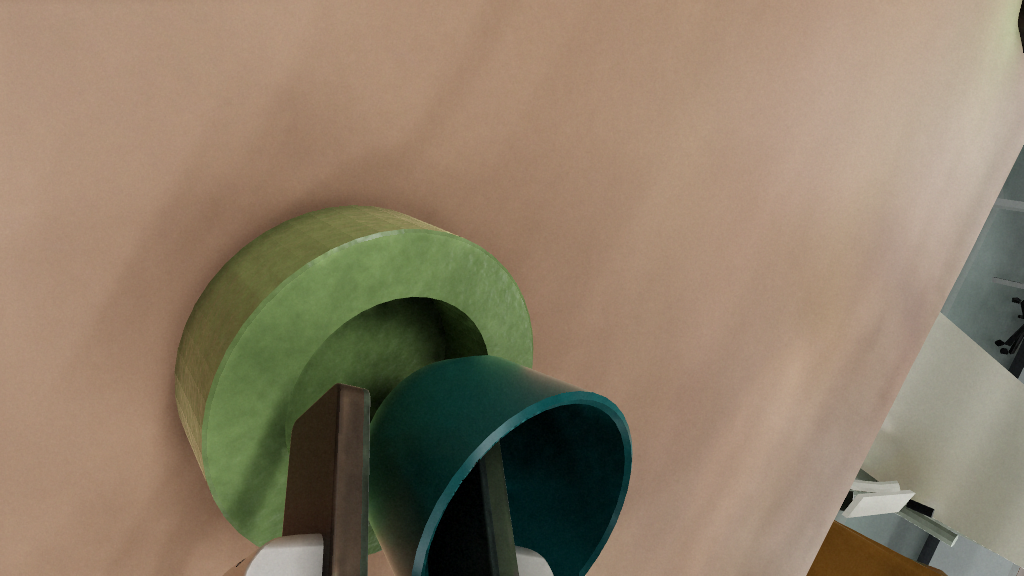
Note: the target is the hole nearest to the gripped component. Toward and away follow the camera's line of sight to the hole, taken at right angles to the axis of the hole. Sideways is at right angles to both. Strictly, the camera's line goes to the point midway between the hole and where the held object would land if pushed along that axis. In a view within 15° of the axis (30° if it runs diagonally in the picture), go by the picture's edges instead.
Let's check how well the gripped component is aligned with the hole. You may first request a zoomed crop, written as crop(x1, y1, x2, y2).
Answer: crop(70, 66, 580, 576)
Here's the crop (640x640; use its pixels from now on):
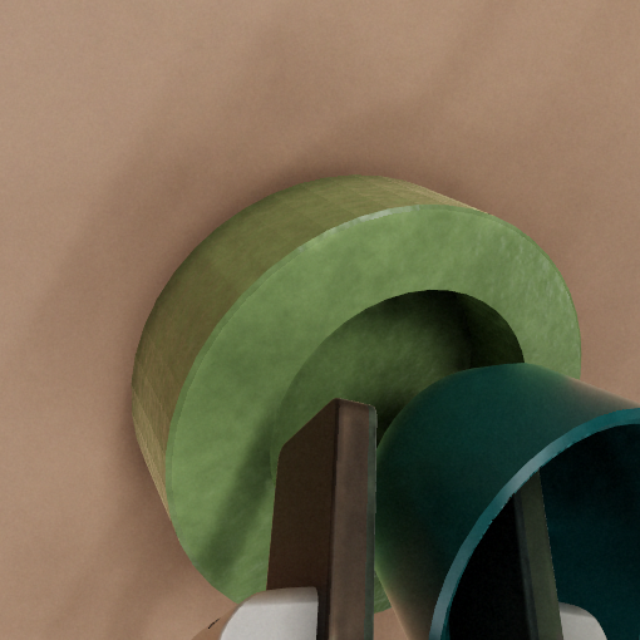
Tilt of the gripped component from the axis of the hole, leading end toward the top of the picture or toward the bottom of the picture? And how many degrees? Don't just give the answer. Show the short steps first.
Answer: Leading end at x=459, y=458
30 mm back along its center line: x=539, y=531
If it were straight, that would be at x=539, y=530
The difference has a component of 0.1 px toward the top of the picture
At about 5.31 px/mm, that's 0.1 / 5.31 = 0.0 mm
Its rear end leans asin(0.0 / 30) = 0° that way
Answer: 0°
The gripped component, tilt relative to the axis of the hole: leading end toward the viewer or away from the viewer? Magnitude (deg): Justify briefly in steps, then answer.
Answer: If it were straight, the gripped component would be seen about 44° from end-on
It's seen about 45° from end-on
Its rear end leans 45 - 44 = 1° away from the viewer, so its leading end points toward the viewer
Answer: 1° toward
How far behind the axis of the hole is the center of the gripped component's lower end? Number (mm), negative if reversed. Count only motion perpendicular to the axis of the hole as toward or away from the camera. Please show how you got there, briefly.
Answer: Leading end at x=459, y=458, hole at x=413, y=423
Gap along the axis ≈ 2.6 mm
Pushed straight in, it lands at x=453, y=453
Its miss has a component of 50.2 px away from the viewer
Scale that way ≈ 3.35 px/mm
Offset = 50.2 / 3.35 = 15.0 mm
Answer: 15.0
